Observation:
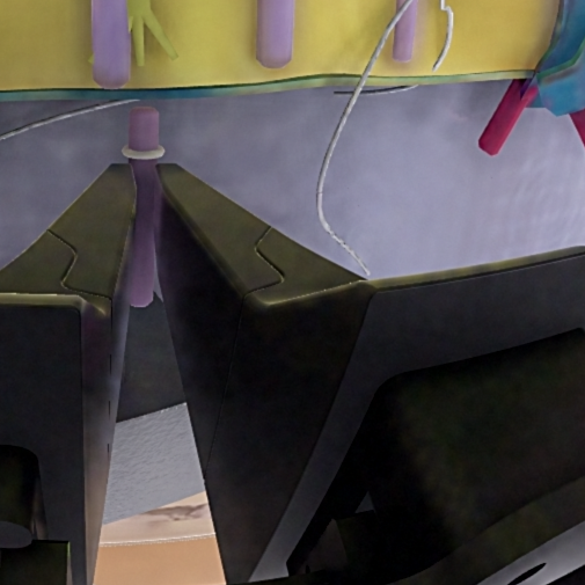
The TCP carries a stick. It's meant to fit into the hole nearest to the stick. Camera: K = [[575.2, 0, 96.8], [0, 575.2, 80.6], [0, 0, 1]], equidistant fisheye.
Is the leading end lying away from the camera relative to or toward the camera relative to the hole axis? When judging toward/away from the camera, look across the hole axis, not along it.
away

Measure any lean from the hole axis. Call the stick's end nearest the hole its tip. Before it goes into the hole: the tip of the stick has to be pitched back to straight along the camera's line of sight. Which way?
Away from the lens

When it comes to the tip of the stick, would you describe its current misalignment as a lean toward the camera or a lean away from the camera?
Toward

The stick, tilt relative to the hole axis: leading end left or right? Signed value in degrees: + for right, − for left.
1

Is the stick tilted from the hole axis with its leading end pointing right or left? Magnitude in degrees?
1° right
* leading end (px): (139, 302)
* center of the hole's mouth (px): (114, 371)
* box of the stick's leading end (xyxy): [125, 295, 152, 308]
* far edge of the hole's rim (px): (115, 358)
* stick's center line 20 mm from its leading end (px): (141, 211)
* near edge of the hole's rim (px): (113, 385)
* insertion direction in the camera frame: [-0.01, 0.97, 0.26]
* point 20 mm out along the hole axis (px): (116, 300)
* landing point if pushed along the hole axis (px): (135, 365)
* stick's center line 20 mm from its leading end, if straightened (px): (143, 217)
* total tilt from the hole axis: 8°
